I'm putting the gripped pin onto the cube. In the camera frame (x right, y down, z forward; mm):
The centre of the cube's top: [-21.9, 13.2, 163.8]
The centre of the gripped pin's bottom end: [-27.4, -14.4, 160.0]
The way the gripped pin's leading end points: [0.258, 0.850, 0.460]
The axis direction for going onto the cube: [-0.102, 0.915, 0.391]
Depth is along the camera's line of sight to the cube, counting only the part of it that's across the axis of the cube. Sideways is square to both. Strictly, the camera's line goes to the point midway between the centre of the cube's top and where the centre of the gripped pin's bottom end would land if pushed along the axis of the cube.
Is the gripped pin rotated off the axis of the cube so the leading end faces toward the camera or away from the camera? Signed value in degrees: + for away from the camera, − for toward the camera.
3

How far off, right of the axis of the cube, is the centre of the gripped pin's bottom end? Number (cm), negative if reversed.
-0.7

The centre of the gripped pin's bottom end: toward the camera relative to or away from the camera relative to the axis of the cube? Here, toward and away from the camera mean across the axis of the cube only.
away

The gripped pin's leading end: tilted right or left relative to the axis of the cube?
right
